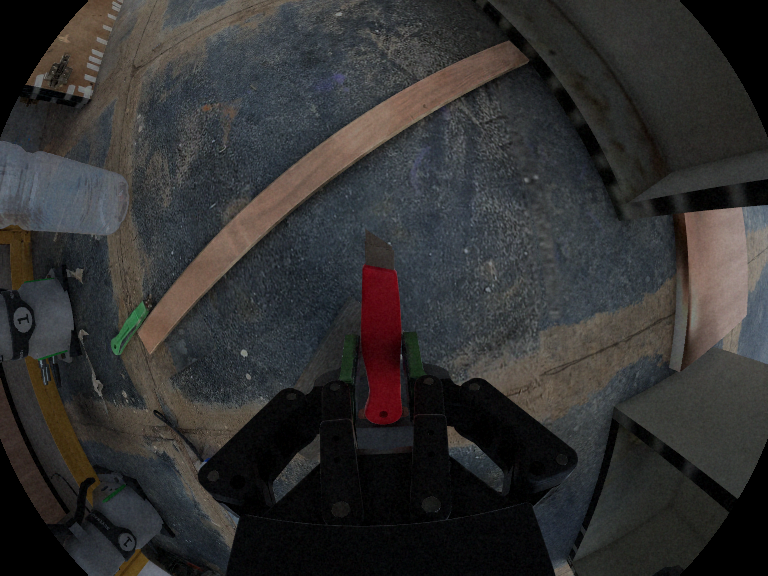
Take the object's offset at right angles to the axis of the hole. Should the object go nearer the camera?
No
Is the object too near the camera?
Yes
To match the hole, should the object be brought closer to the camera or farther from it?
Farther
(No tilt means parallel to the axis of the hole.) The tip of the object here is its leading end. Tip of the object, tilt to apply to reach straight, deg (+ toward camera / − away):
23.2°
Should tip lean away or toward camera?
toward
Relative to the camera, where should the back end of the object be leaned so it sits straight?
Away from the camera
